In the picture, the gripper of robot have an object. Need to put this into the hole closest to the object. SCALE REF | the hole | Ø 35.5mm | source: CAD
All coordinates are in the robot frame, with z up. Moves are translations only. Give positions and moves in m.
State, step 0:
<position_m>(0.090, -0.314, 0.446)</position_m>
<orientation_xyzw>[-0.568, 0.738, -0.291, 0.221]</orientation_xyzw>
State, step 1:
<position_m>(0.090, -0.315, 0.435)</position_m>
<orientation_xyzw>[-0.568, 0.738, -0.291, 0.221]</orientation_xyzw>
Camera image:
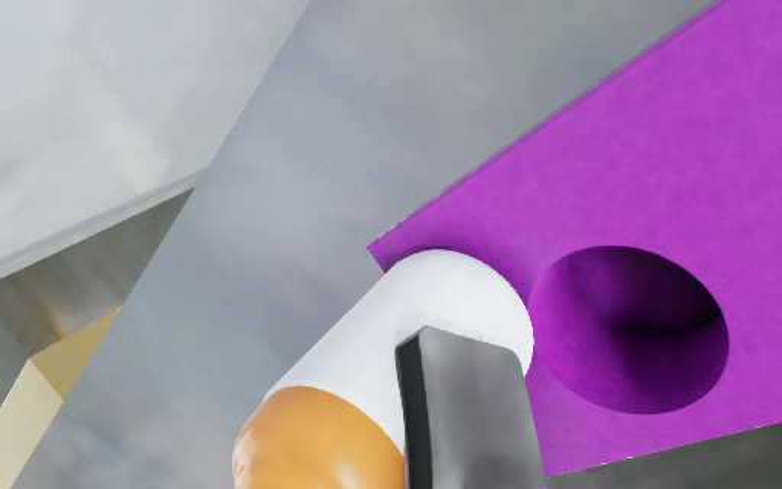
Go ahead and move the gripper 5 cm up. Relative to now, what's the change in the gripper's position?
(0.000, 0.000, 0.050)
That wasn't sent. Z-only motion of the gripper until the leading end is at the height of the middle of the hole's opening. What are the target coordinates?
(0.090, -0.315, 0.433)
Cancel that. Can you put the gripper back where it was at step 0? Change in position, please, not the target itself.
(0.000, 0.001, 0.011)
